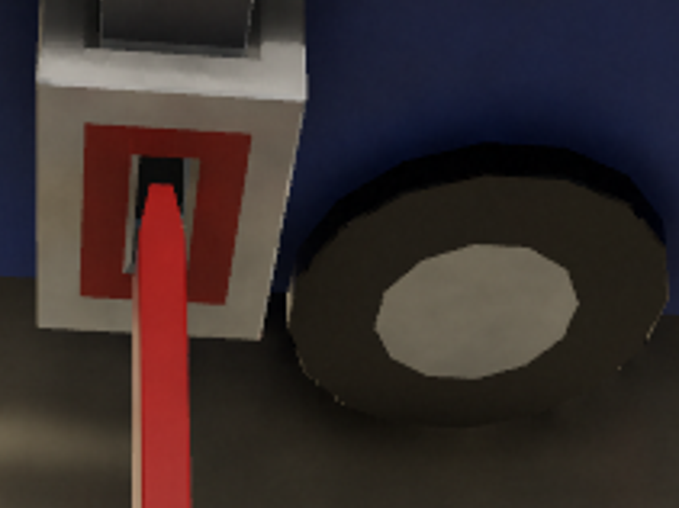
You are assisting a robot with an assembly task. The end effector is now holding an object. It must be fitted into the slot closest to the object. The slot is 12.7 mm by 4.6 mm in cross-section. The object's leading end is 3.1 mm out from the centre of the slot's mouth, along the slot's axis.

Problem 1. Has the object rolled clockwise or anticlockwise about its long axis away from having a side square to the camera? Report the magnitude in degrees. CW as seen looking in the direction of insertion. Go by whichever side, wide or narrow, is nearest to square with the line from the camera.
5° clockwise
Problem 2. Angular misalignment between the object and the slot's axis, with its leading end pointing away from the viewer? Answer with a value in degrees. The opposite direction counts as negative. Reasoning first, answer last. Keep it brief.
Leading end at [158, 202]
20 mm back along its center line: [158, 424]
If it were straight, that would be at [154, 400]
The difference has a component of 28.6 px away from the viewer
At about 7.38 px/mm, that's 28.6 / 7.38 = 3.9 mm
Its back end leans asin(3.9 / 20) = 11° that way, so its leading end points toward the viewer
Answer: -11
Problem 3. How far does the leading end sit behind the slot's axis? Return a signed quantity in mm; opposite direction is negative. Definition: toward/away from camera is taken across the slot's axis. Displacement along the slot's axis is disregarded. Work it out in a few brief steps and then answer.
Leading end at [158, 202], slot at [160, 218]
Gap along the axis ≈ 3.1 mm
Pushed straight in, it lands at [159, 172]
Its miss has a component of 45.8 px toward the viewer
Scale that way ≈ 8.41 px/mm
Offset = 45.8 / 8.41 = 5.4 mm
Answer: -5.4
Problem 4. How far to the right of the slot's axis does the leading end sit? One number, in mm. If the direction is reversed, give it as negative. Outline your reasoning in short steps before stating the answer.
Leading end at [158, 202], slot at [160, 218]
Gap along the axis ≈ 3.1 mm
Pushed straight in, it lands at [159, 172]
Its miss has a component of 1.8 px to the left
Scale that way ≈ 11.4 px/mm
Offset = 1.8 / 11.4 = 0.2 mm
Answer: -0.2
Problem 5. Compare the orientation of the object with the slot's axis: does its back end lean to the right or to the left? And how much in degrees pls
1° right
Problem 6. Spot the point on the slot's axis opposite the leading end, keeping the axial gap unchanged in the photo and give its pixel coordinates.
[159, 247]
